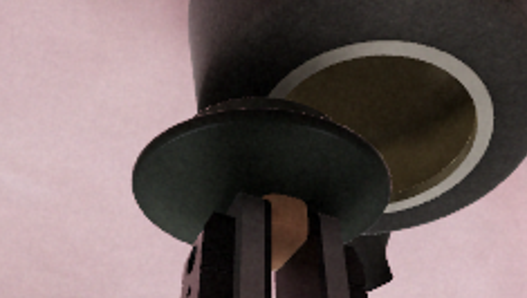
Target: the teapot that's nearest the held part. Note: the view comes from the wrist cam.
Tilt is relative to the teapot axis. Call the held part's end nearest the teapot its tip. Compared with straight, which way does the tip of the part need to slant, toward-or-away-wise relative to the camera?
Away from the camera

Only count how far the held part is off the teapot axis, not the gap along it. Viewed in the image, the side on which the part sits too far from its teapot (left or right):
Left

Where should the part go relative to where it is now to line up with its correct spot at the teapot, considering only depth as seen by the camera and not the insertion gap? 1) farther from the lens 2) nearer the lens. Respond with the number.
1

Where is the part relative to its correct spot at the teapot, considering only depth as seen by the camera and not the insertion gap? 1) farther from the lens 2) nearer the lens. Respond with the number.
2
